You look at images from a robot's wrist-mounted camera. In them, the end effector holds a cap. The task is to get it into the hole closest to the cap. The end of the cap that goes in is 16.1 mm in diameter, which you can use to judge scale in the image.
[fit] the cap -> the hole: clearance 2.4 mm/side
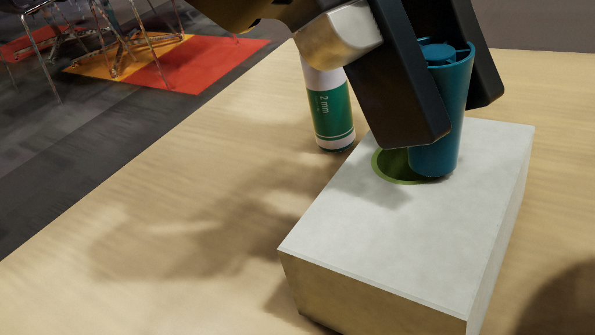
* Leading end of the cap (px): (432, 162)
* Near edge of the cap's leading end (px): (433, 177)
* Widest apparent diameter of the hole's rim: 69 px
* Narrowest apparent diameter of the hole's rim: 41 px
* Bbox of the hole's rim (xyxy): [376, 139, 445, 180]
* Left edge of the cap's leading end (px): (408, 162)
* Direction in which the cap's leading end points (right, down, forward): [0.18, 0.77, 0.61]
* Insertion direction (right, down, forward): [0.20, 0.77, 0.60]
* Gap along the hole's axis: 2 mm
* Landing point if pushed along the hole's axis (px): (432, 168)
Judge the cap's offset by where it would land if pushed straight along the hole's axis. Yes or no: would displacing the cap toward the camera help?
No
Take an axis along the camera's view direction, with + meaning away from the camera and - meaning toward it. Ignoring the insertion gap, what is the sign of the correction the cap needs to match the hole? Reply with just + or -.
+
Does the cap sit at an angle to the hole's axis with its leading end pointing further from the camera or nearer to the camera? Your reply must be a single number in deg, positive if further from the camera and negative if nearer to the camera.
0
